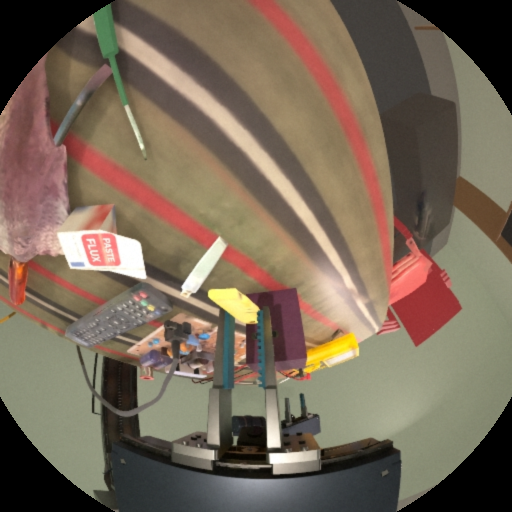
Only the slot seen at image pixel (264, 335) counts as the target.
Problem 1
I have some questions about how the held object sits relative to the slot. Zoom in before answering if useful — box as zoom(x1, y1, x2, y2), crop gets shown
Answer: zoom(200, 250, 300, 350)
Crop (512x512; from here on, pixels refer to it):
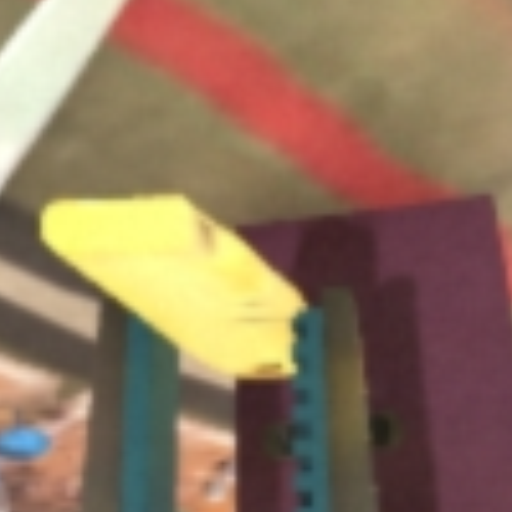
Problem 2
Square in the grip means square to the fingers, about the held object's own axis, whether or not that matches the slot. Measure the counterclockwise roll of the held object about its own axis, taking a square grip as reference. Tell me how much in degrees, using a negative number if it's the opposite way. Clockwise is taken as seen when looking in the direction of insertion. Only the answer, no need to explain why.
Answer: 1.1
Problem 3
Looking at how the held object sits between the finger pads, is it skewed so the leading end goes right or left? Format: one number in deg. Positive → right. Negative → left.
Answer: 1.9
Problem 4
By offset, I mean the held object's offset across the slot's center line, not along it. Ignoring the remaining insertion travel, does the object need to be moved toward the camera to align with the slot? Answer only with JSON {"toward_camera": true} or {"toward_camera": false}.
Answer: {"toward_camera": true}
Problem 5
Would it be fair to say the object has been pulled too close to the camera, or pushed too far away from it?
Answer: pushed
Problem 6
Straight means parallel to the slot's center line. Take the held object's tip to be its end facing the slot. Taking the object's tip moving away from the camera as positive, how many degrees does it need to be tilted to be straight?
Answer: -16.4°
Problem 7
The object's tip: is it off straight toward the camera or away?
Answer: Away, by 16.4°.
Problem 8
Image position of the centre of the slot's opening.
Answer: x=332, y=436
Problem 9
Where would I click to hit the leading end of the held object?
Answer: x=282, y=364
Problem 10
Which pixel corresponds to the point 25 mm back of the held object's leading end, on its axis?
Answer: x=254, y=340
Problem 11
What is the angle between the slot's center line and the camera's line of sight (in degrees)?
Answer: 22.4
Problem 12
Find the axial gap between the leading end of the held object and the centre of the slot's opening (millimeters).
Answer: 20
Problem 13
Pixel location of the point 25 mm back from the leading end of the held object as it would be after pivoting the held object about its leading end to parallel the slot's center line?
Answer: x=251, y=292
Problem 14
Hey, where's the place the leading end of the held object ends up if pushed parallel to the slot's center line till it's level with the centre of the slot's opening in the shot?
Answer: x=301, y=409
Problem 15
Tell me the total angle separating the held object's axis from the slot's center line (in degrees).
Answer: 17.0
